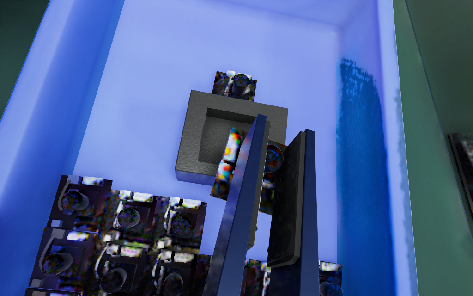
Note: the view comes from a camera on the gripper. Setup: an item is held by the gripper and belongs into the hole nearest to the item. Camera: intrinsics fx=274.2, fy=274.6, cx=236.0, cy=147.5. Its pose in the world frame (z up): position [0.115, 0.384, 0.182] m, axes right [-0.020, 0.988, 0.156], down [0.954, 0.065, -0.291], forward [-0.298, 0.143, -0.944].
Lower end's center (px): (254, 172)
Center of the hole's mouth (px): (230, 138)
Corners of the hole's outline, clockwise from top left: (206, 107), (261, 117), (255, 170), (196, 160)
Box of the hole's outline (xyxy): [196, 107, 261, 170]
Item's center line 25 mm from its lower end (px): (269, 164)
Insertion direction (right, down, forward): [-0.16, 0.29, 0.94]
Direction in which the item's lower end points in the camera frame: [-0.19, 0.23, 0.95]
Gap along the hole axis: 41.3 mm
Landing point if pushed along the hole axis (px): (241, 184)
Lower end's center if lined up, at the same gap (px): (240, 114)
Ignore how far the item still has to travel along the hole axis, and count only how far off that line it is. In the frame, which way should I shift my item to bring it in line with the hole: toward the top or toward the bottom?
top
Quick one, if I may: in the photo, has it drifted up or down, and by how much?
Down, 32.7 mm
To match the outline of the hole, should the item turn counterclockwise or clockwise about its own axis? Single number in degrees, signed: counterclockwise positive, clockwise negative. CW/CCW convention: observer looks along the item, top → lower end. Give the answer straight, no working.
8
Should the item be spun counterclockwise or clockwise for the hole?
Counterclockwise
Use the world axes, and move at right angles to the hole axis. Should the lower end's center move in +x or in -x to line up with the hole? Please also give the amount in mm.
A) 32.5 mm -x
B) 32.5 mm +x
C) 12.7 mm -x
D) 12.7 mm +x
A
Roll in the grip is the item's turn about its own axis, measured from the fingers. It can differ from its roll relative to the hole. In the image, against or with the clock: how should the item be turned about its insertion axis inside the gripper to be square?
against the clock
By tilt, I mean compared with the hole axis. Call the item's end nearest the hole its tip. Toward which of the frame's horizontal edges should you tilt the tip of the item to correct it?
Toward the bottom edge
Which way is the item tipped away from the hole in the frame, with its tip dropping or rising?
rising
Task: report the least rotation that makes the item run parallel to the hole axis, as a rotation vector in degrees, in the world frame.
[2, -4, 0]
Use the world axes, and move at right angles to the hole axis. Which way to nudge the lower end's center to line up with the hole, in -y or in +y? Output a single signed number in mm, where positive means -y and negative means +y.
8.1
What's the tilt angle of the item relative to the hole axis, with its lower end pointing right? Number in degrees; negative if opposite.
-2
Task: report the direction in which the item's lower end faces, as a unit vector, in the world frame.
[-0.06, -0.04, -1.00]
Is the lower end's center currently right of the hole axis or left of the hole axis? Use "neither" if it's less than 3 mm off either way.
Right
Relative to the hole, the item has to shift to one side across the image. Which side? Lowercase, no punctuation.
left
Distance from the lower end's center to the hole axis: 33.5 mm
